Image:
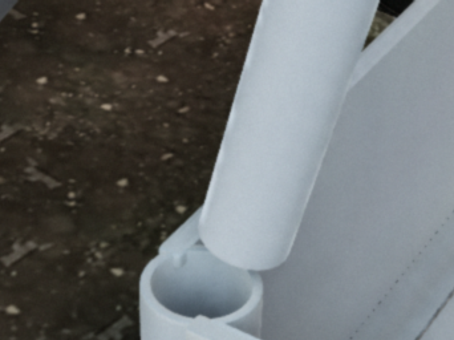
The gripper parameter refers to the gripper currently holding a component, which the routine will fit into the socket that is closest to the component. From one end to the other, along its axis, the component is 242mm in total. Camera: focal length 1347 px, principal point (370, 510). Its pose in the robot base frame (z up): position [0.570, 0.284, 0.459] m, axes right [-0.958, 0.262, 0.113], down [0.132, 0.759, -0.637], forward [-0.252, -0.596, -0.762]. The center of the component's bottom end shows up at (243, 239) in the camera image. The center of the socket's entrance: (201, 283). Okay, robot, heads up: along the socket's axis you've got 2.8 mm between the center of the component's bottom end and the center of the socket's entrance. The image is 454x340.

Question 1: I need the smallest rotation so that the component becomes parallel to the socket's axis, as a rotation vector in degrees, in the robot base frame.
[2, 12, 0]
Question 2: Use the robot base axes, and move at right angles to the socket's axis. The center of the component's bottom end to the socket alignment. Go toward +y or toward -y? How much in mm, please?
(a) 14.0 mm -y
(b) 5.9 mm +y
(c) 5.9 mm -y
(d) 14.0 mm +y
b
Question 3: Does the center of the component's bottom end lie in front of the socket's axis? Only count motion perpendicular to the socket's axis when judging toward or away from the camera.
no
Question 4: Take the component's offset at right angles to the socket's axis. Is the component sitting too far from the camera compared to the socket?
Yes
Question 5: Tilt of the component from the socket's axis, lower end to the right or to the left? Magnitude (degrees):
12 degrees left
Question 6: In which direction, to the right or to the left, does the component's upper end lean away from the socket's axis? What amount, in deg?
12 degrees right
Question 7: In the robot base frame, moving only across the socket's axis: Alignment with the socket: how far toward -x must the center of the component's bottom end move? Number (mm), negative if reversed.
-7.5
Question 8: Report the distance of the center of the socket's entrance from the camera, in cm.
20.5 cm
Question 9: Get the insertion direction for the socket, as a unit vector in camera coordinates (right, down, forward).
[-0.11, 0.64, 0.76]
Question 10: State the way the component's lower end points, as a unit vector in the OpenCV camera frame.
[-0.31, 0.62, 0.72]
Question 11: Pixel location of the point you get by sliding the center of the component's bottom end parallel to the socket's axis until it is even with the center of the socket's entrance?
(243, 253)
